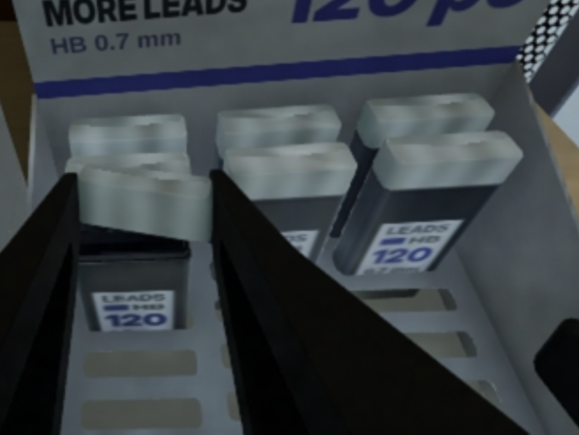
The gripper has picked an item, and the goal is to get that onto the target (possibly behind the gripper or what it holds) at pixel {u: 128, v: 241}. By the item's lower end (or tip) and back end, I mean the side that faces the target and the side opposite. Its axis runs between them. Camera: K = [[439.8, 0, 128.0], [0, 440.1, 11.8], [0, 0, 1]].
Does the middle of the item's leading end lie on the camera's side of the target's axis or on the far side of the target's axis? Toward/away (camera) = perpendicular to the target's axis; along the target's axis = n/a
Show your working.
Lower end at [144, 222], target at [128, 241]
Gap along the axis ≈ 12.2 mm
Pushed straight on, it lands at [145, 247]
Its miss has a component of 7.0 px towards the camera
Scale that way ≈ 3.93 px/mm
Offset = 7.0 / 3.93 = 1.8 mm
So: Camera's side
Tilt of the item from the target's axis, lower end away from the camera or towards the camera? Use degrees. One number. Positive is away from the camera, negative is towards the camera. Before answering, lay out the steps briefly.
If it were straight, the item would be seen about 28° from end-on
It's seen about 52° from end-on
Its back end leans 52 - 28 = 24° away from the camera, so its lower end points towards the camera
So: -24
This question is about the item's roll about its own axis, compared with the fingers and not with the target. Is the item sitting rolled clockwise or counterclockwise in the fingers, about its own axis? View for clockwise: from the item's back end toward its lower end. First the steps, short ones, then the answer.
Across its lower end, its midline runs from [82, 212] to [211, 232]
Square in the fingers, that would run from [78, 223] to [211, 220]
So it's rolled about 15° clockwise
So: Clockwise
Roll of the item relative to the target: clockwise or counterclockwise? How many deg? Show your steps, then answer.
Across its lower end, its midline runs from [82, 212] to [211, 232]
Matched to the target, that would run from [78, 223] to [211, 220]
So it's rolled about 15° clockwise
So: 15° clockwise
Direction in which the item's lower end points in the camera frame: [0.04, 0.97, 0.22]
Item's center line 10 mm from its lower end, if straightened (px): [143, 198]
